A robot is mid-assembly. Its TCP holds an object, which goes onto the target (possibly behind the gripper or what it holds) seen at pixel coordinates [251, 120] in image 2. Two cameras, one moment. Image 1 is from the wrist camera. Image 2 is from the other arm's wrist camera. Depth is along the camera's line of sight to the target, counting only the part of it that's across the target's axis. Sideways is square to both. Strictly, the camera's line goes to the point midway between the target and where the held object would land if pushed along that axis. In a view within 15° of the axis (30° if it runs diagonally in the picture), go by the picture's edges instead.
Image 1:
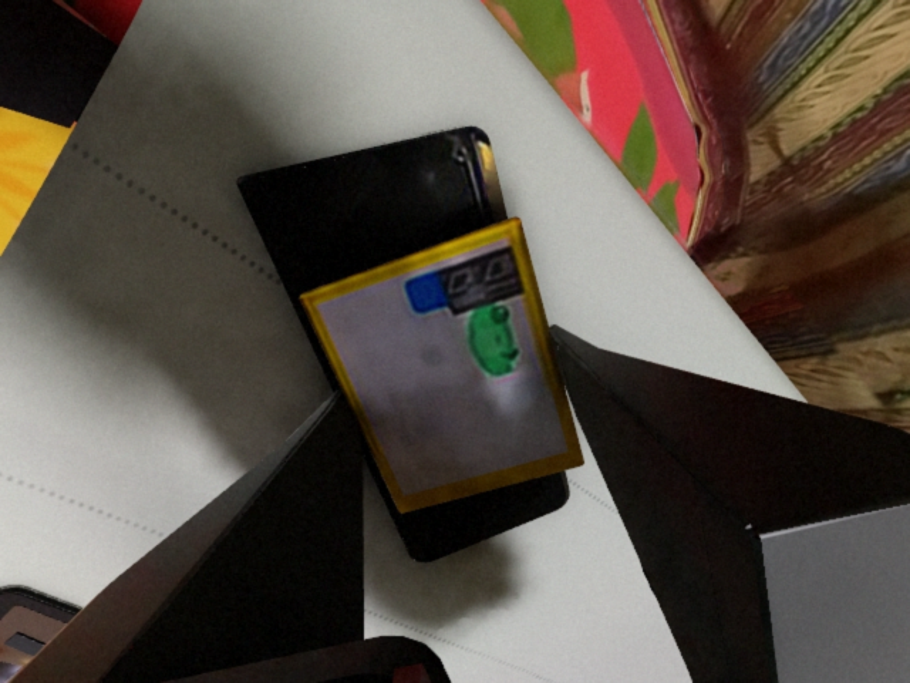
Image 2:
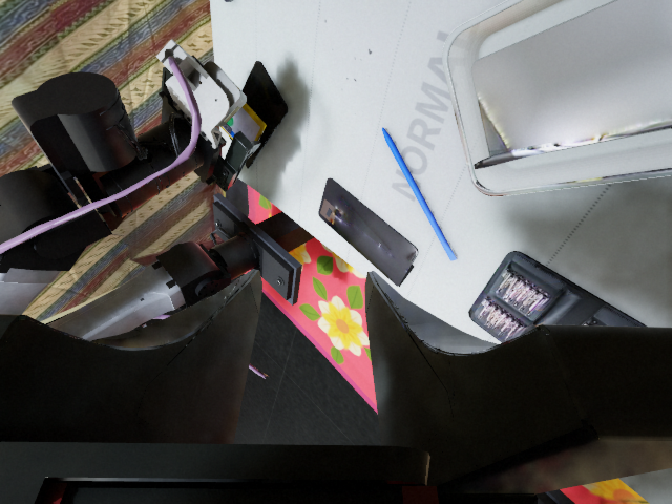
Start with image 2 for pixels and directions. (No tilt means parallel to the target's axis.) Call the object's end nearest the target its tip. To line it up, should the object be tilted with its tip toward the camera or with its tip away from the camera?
Tilt it 2° with its tip toward the camera.
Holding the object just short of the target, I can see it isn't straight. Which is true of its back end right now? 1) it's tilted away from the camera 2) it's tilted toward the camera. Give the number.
2
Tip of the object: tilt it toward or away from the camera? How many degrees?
Toward, 2°
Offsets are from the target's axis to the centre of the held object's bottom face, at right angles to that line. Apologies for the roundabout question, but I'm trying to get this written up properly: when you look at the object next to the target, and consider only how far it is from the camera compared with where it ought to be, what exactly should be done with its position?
Move it closer to the camera
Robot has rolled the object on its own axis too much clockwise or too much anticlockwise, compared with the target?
anticlockwise
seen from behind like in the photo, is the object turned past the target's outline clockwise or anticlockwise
anticlockwise
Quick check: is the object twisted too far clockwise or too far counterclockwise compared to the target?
counterclockwise
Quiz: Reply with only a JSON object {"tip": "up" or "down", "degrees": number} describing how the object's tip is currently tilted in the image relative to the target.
{"tip": "up", "degrees": 13}
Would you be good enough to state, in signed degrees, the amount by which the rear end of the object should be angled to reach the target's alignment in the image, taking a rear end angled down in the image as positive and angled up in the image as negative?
-13°
